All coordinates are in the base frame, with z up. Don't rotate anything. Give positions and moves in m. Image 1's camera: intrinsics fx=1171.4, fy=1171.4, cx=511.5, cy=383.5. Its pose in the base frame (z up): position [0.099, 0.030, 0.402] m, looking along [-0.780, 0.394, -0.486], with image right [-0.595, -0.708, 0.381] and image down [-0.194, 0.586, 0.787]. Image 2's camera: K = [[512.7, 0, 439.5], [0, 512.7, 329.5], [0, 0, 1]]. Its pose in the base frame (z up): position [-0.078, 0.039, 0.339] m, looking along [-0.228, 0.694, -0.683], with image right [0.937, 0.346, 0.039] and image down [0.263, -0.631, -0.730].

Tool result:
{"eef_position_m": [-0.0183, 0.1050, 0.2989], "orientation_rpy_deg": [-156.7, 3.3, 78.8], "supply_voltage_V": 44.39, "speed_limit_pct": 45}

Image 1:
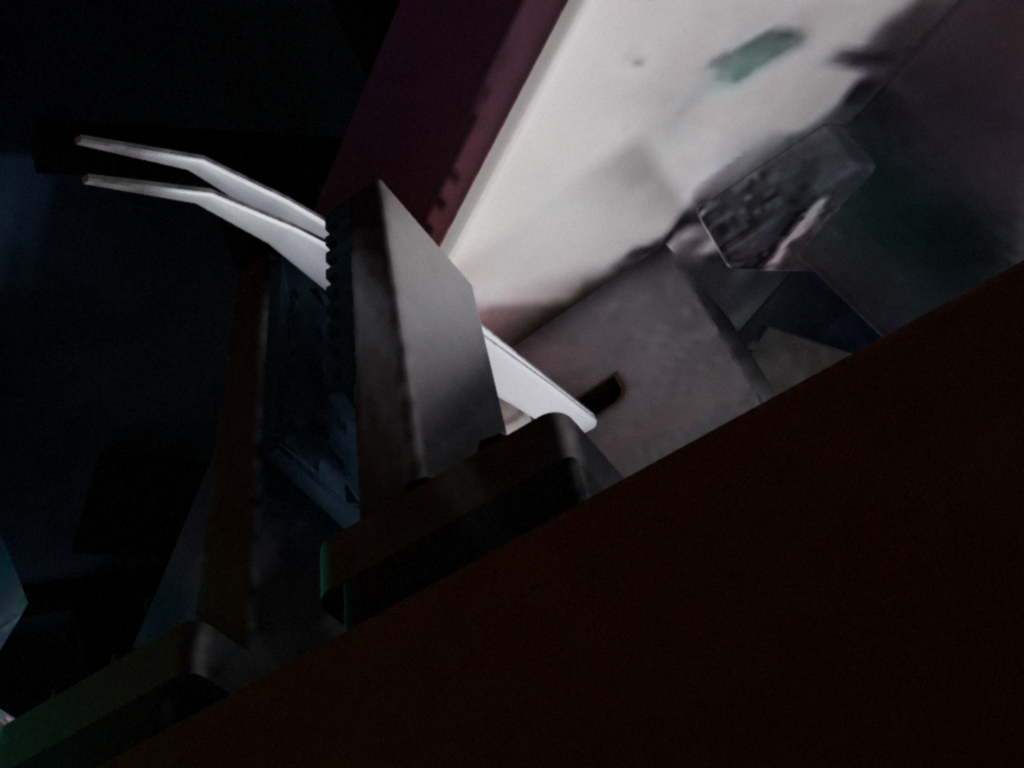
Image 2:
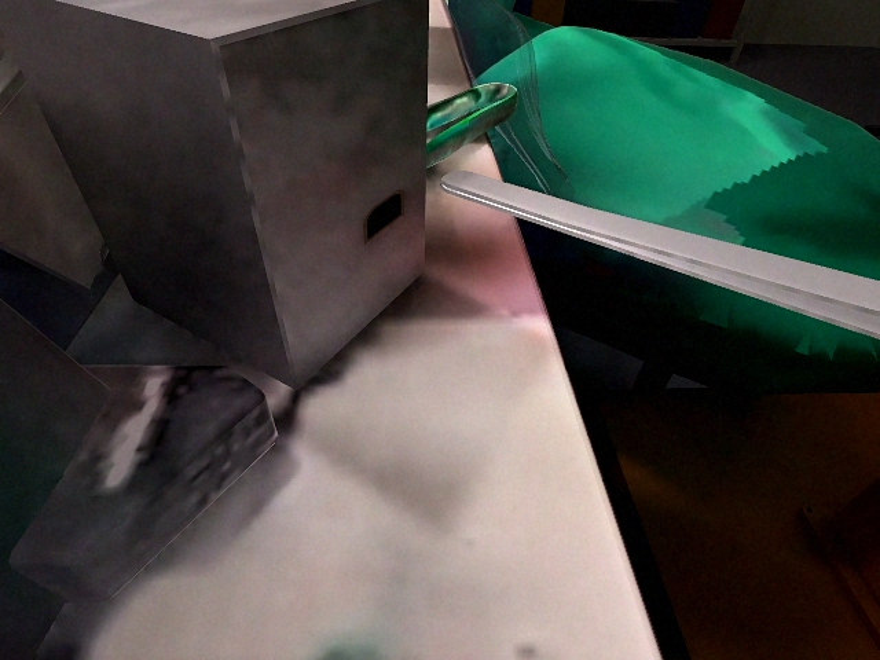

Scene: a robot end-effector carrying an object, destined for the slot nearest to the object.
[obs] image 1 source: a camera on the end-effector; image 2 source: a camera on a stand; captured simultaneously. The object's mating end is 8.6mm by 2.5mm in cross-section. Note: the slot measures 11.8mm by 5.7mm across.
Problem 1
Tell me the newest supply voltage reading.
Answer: 44.39 V

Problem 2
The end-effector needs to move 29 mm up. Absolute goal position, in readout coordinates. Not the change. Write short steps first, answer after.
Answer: Now at [-0.0183, 0.1050, 0.2989]
Move by [0.0000, 0.0000, 0.0290]
x: -0.0183 + 0.0000 = -0.0183
y: 0.1050 + 0.0000 = 0.1050
z: 0.2989 + 0.0290 = 0.3279
Answer: [-0.0183, 0.1050, 0.3279]

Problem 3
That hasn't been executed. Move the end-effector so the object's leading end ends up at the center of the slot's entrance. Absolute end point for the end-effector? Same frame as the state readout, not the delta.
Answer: [-0.0314, 0.1045, 0.2885]
